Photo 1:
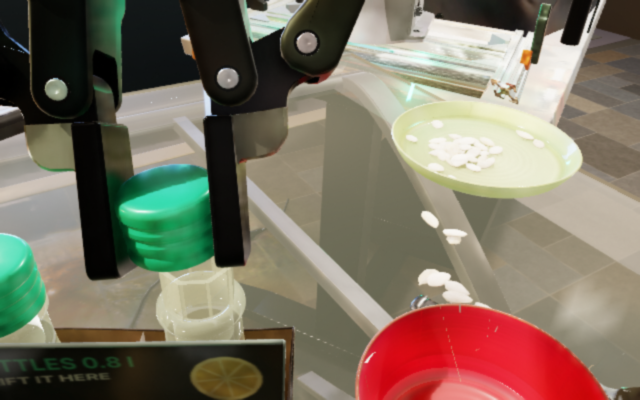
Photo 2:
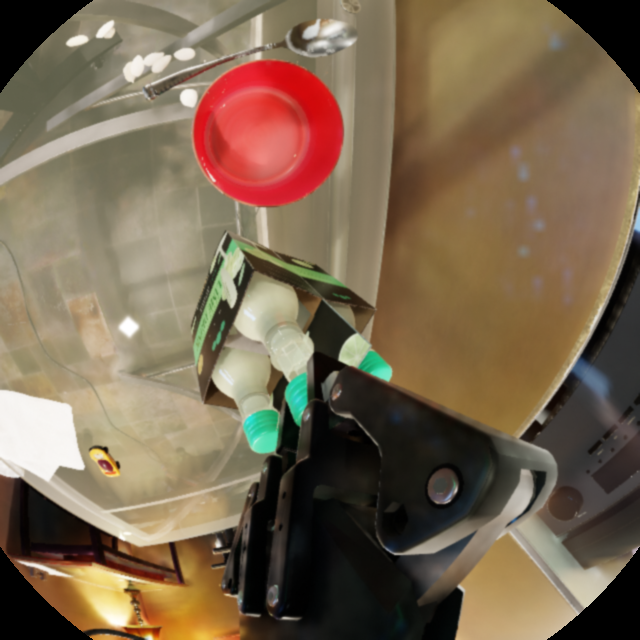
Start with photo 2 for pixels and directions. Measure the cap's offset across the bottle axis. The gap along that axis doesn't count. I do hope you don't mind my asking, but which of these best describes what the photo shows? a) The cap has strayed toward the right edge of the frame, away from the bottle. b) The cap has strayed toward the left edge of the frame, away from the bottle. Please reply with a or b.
b
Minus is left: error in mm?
-2.2 mm
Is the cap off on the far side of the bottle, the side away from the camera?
Yes
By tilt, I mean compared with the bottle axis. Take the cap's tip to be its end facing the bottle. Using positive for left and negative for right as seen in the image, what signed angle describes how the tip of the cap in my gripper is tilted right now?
-6°
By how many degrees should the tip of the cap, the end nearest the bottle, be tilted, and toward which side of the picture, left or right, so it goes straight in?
6° to the left
